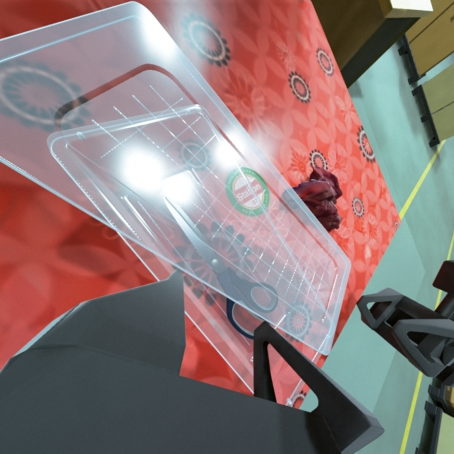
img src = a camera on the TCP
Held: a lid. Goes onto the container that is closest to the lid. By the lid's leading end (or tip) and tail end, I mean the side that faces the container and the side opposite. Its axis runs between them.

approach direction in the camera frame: [-0.46, 0.10, 0.89]
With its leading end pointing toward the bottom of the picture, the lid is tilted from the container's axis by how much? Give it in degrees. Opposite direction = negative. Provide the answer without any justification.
-2
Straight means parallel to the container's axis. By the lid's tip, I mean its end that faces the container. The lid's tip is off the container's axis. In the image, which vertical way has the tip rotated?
Up
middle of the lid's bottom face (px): (256, 229)
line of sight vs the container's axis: 26°
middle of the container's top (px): (242, 266)
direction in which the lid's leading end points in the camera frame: [-0.53, 0.08, 0.84]
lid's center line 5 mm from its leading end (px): (259, 228)
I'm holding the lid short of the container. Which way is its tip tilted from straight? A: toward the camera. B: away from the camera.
A
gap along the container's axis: 15 mm
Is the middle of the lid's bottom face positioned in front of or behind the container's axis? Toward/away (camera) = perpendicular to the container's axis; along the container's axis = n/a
behind
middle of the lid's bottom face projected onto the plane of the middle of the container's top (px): (248, 232)
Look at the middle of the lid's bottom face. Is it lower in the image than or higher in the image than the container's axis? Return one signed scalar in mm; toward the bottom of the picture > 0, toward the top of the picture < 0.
-30
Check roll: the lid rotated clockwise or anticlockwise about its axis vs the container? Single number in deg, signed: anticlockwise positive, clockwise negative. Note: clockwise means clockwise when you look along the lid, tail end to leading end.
20
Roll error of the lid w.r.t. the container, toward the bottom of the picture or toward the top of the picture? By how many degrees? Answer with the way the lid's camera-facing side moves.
20° down
